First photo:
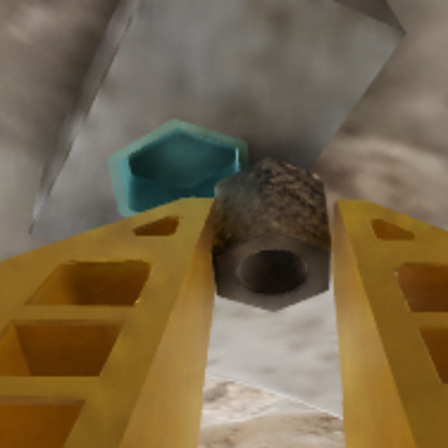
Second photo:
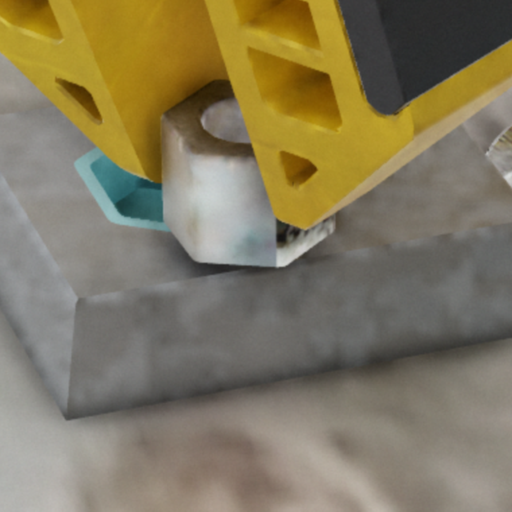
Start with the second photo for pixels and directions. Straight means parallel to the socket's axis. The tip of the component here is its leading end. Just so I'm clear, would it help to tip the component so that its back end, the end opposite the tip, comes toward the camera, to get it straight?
Yes
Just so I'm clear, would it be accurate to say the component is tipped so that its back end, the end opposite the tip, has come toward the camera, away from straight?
No
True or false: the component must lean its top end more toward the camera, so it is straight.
True
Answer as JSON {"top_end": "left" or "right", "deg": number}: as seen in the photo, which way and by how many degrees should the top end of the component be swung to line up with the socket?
{"top_end": "right", "deg": 6}
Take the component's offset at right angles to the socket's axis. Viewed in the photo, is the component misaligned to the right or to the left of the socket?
Right
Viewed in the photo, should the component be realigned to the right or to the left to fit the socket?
Left
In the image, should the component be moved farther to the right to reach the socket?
No
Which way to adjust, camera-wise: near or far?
Far.
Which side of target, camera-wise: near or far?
Near.
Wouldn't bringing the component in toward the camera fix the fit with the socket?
No
